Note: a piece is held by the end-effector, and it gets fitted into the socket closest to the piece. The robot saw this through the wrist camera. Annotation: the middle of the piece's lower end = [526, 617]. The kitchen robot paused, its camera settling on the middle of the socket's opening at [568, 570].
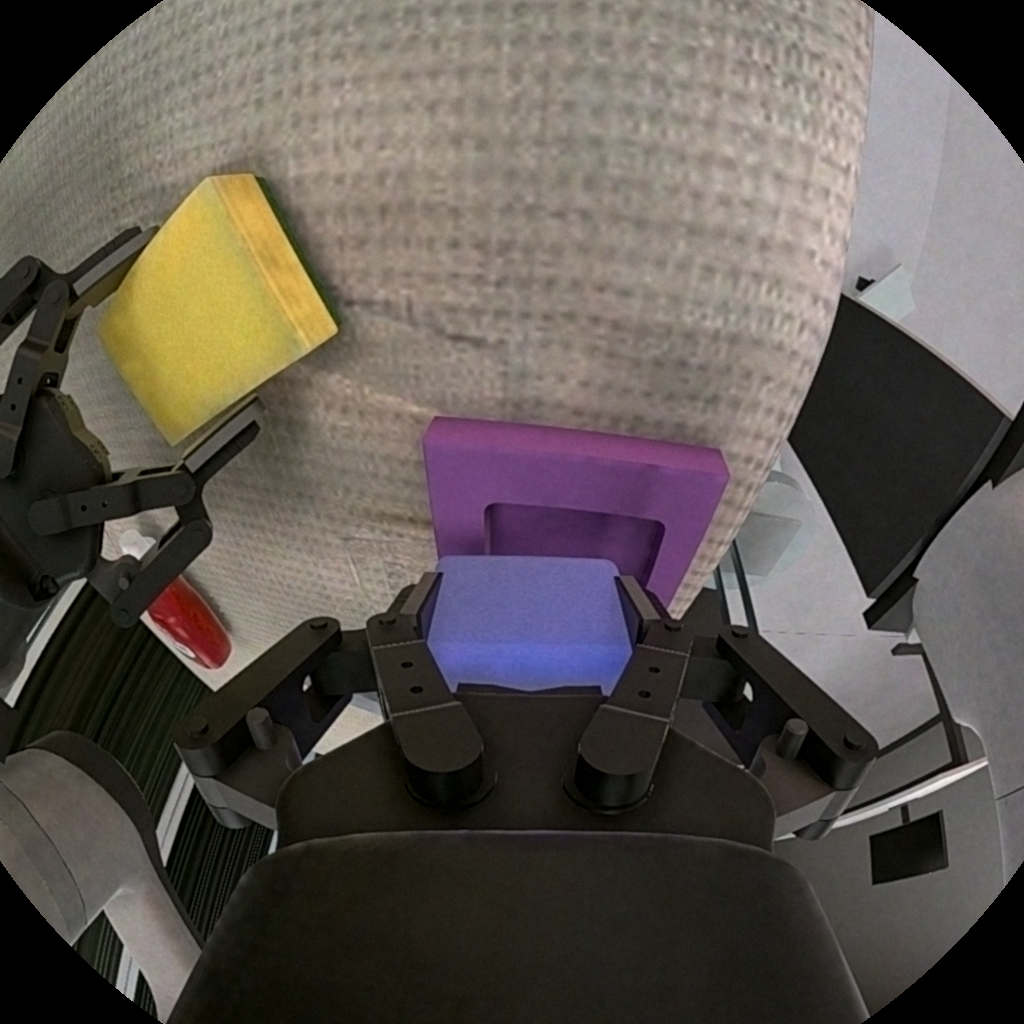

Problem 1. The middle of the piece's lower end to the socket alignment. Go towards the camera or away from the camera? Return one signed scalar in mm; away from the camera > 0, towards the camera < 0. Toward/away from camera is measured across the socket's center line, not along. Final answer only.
-12.3

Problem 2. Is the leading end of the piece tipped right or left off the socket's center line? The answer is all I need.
Left

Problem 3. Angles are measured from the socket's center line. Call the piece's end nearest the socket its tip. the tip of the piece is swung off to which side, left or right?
left

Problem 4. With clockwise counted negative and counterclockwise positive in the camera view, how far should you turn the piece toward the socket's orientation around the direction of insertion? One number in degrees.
-2.0°

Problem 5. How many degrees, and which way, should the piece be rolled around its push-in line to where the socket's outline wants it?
2.0° clockwise.

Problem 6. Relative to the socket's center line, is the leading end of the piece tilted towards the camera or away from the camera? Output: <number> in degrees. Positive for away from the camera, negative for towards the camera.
+11.4

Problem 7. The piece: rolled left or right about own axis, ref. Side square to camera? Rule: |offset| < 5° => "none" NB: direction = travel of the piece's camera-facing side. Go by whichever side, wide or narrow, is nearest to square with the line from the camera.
none

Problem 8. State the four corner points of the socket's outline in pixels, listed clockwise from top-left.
[483, 498], [673, 520], [630, 623], [486, 606]

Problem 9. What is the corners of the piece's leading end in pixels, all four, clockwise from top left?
[438, 550], [618, 556], [594, 667], [452, 662]

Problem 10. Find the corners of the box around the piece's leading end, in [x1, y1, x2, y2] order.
[438, 550, 618, 667]

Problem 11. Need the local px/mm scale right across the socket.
2.3

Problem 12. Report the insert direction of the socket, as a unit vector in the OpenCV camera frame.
[0.14, -0.68, 0.72]

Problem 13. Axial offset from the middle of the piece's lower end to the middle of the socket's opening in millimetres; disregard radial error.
18.4 mm

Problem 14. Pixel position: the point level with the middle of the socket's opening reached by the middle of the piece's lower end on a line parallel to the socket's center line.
[530, 584]
